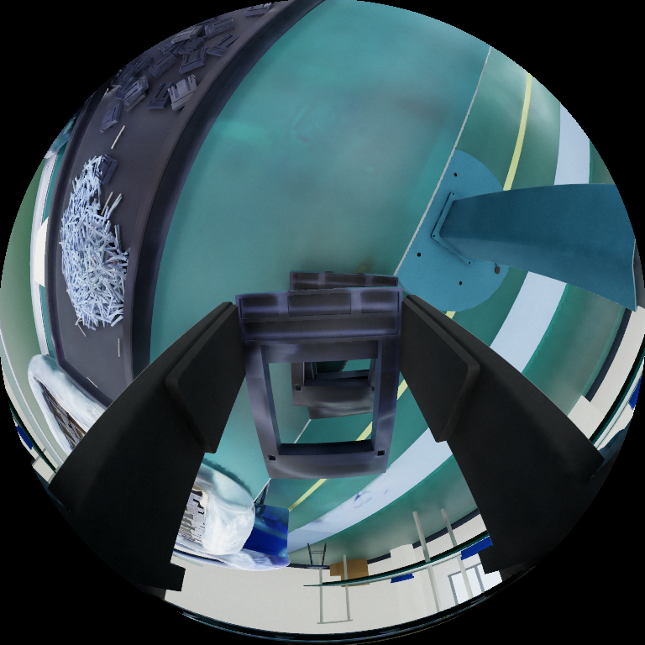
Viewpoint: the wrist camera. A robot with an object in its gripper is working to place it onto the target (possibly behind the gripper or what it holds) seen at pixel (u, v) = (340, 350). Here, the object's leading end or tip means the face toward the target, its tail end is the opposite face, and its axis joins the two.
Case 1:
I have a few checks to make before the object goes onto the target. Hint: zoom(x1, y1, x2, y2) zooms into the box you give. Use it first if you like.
zoom(170, 230, 480, 540)
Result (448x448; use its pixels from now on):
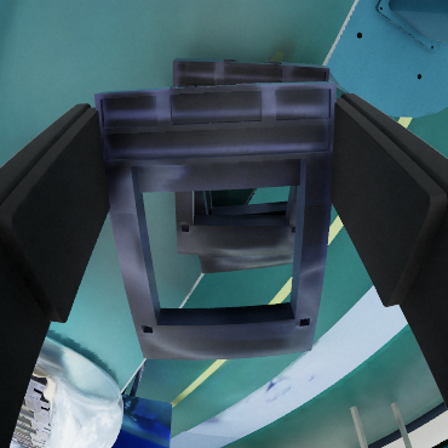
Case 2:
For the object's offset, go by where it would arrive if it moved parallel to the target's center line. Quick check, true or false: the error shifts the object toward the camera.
True
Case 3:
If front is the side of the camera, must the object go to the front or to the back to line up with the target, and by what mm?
To the back, 1 mm.
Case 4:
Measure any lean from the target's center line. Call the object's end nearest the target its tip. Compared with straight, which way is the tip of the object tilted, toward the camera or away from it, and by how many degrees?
Away from the camera, 9°
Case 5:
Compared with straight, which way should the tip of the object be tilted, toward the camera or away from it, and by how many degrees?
Toward the camera, 9°
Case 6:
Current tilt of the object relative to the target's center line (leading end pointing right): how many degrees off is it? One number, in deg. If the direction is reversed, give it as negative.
-1
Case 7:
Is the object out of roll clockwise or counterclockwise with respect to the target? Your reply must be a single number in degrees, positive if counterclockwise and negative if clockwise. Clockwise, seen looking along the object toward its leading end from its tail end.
+4
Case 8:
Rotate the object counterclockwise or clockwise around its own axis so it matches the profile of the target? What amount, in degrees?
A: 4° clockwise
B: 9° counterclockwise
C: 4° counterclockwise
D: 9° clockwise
A
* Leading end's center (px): (222, 240)
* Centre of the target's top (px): (245, 174)
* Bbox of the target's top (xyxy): [171, 60, 330, 255]
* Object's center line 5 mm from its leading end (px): (222, 250)
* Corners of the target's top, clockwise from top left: (171, 60), (330, 67), (298, 255), (176, 254)
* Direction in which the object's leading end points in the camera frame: [-0.02, -0.20, 0.98]
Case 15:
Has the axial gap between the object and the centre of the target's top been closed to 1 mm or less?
No
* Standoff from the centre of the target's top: 3.8 cm
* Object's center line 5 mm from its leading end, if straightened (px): (222, 253)
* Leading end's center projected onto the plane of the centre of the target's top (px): (220, 173)
